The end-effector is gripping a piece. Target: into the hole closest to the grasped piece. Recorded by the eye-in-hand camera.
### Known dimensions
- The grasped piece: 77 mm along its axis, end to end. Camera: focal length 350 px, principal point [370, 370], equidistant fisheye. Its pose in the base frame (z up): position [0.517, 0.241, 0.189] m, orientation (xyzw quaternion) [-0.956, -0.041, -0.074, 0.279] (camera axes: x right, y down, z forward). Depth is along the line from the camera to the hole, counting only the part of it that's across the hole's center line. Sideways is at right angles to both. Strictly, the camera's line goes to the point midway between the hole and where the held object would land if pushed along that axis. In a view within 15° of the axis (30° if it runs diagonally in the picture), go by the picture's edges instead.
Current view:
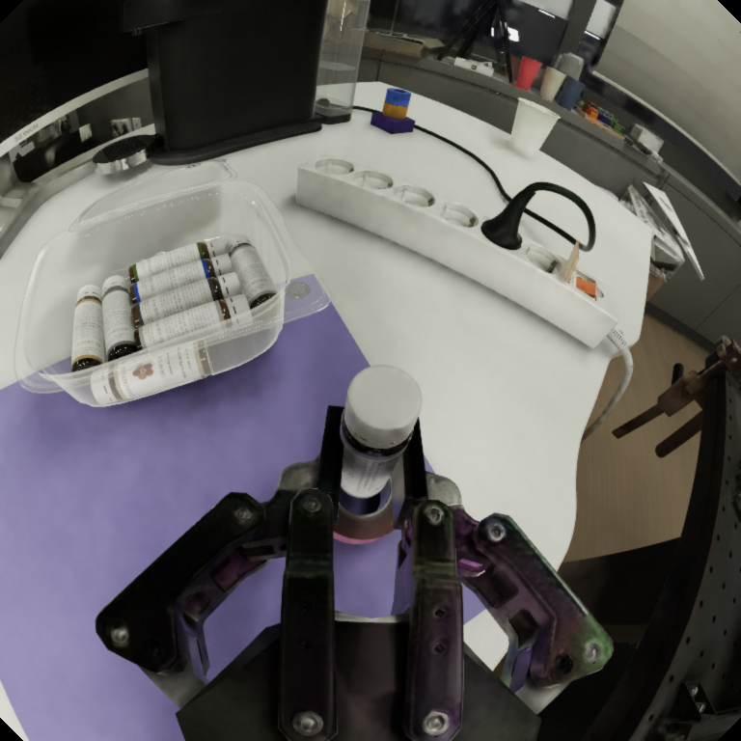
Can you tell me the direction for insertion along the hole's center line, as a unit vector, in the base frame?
[0.00, 0.00, -1.00]
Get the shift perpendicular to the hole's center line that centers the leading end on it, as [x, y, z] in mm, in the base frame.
[1.4, -4.9, 0.0]
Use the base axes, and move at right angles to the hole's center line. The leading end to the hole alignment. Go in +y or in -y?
-y
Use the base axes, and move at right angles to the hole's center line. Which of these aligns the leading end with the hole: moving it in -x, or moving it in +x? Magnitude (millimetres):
+x, 1.4 mm
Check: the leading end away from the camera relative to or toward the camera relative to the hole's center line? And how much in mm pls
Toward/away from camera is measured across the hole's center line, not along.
Away, 3.7 mm
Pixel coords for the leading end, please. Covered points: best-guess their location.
[361, 475]
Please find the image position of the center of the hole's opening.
[363, 487]
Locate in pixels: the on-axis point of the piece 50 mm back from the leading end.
[374, 433]
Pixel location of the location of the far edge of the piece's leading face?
[373, 456]
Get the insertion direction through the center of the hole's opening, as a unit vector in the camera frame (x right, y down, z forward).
[-0.16, 0.53, 0.83]
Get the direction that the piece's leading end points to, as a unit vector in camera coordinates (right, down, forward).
[-0.11, 0.56, 0.82]
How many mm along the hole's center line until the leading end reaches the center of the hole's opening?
2.4 mm
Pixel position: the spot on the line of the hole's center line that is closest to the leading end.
[363, 486]
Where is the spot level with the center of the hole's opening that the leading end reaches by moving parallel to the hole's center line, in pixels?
[360, 477]
